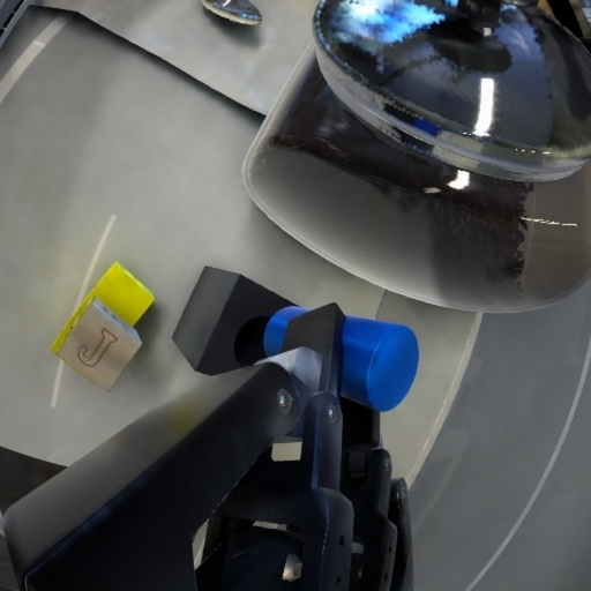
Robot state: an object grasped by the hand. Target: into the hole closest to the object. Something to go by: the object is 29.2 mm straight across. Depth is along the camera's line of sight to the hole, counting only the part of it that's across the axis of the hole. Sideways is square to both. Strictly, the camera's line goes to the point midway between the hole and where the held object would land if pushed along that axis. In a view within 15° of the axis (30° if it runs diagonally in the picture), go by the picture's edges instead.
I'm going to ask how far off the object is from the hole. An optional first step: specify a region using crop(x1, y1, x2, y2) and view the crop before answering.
crop(160, 240, 420, 500)
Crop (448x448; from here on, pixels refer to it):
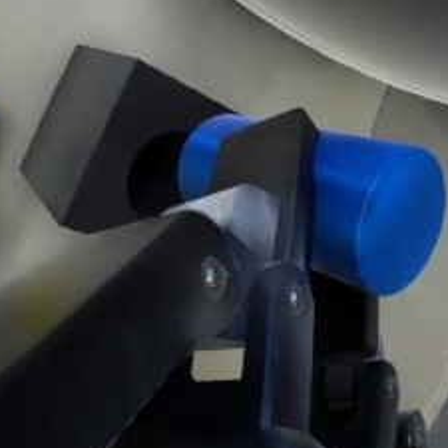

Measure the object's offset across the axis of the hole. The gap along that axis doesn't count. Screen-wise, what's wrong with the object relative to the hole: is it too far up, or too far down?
It's too far up on the screen.

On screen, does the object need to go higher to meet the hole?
No

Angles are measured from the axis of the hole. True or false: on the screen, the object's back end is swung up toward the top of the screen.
True
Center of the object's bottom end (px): [223, 167]
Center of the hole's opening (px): [172, 180]
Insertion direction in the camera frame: [-0.57, -0.16, 0.81]
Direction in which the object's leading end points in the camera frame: [-0.59, -0.07, 0.81]
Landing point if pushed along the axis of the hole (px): [184, 148]
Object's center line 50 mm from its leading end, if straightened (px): [362, 233]
